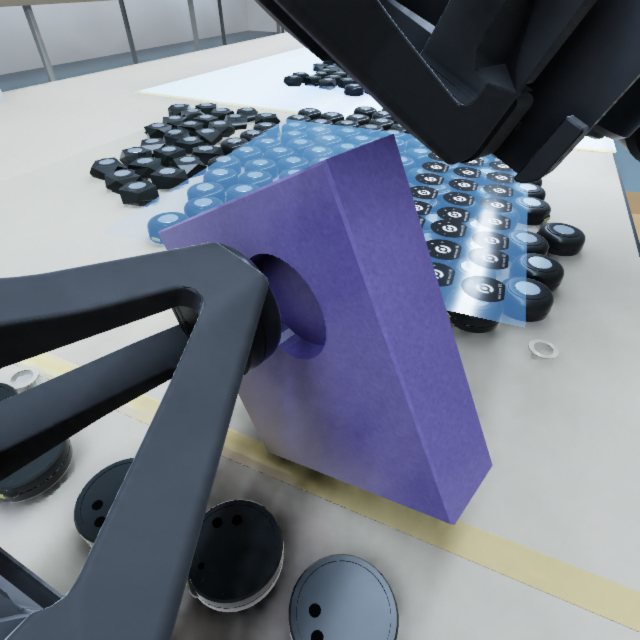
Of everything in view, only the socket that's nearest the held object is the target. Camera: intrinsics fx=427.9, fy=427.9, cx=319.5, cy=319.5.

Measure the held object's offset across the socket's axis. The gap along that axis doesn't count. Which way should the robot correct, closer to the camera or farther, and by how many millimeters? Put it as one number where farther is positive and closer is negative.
+6 mm
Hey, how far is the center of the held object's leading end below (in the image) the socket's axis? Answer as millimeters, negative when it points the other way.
-7
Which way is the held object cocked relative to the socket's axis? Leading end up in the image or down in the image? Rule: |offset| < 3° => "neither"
neither
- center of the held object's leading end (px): (247, 295)
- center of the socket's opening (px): (280, 309)
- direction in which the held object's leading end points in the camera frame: [0.67, -0.46, 0.58]
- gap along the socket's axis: 10 mm
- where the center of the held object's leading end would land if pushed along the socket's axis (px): (278, 278)
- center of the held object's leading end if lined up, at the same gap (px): (252, 327)
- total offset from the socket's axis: 10 mm
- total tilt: 1°
